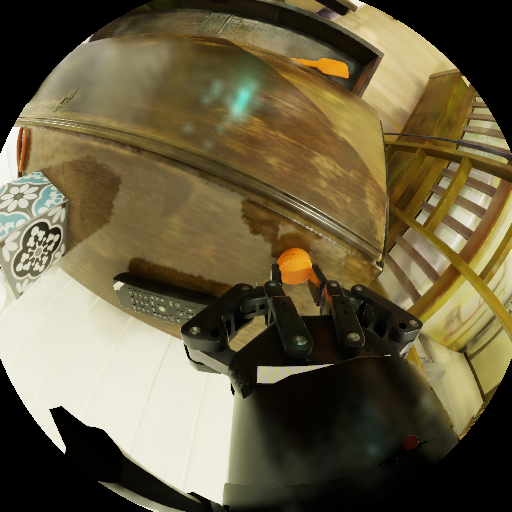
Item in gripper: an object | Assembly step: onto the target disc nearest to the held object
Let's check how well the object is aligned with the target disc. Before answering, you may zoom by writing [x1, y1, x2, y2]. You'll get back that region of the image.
[260, 200, 360, 300]
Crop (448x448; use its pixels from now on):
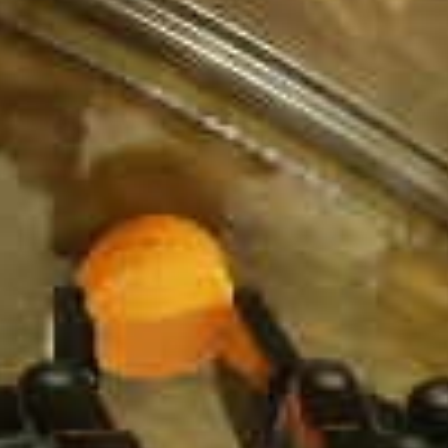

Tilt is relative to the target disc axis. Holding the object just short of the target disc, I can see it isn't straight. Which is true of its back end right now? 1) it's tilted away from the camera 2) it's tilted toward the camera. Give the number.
1

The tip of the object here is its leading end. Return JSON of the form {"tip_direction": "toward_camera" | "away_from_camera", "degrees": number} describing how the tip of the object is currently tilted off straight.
{"tip_direction": "toward_camera", "degrees": 8}

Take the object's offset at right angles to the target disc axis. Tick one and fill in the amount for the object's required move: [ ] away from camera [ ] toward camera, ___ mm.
Away from camera, 3.7 mm

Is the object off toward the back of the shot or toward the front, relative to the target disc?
Toward the front
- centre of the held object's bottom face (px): [154, 301]
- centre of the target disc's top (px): [152, 307]
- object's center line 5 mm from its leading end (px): [156, 319]
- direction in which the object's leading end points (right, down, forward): [0.05, -0.64, 0.77]
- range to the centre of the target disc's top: 17.8 cm
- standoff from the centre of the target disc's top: 3.4 mm
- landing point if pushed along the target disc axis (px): [152, 292]
